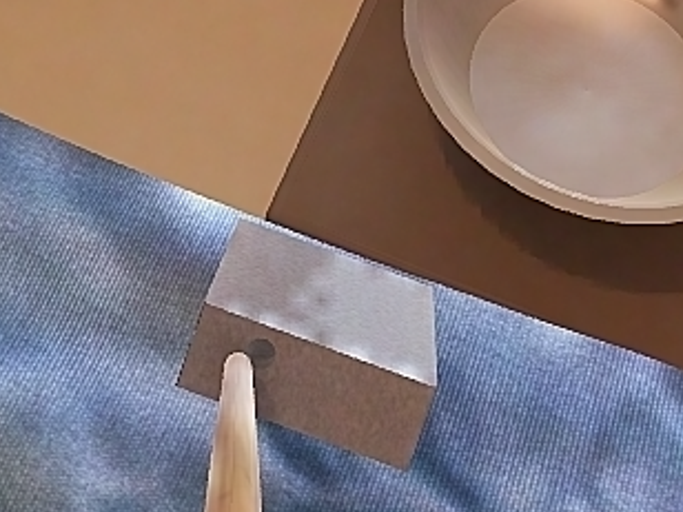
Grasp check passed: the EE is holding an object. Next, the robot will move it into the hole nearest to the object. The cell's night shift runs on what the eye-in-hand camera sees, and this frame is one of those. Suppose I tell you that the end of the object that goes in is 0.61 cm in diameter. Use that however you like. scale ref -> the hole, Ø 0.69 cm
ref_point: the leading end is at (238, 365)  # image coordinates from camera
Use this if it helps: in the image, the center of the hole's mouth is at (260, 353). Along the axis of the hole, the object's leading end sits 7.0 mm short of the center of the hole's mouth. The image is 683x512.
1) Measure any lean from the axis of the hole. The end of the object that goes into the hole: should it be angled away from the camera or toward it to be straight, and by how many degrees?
Toward the camera, 15.9°

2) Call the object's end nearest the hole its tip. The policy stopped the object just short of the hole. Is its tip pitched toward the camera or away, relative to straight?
Its tip is pitched away from the camera.

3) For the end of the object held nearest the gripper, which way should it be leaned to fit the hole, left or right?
left

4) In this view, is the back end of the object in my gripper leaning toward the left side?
No

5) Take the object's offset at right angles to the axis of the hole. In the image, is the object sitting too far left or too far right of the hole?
Left

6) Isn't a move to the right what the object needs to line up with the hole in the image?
Yes
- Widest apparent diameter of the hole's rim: 32 px
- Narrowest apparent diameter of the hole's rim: 30 px
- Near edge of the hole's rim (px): (264, 338)
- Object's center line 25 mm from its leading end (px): (237, 385)
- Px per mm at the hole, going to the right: 4.6
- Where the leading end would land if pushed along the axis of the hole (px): (242, 352)
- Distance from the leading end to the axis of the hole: 4.1 mm
